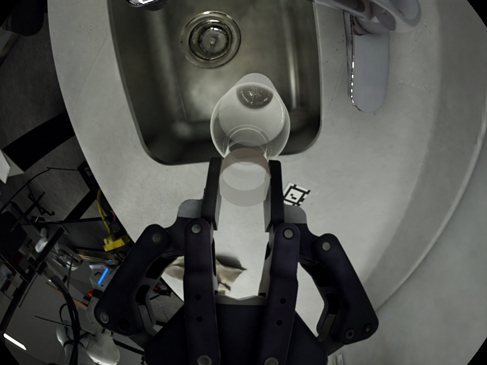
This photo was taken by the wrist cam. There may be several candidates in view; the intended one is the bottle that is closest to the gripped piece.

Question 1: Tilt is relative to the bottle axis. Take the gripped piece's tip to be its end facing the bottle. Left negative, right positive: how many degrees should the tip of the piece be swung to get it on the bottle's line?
4°

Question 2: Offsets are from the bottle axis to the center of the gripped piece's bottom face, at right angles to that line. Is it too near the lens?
No

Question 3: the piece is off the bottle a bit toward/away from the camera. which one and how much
away, 5.8 mm

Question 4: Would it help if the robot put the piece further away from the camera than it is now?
No
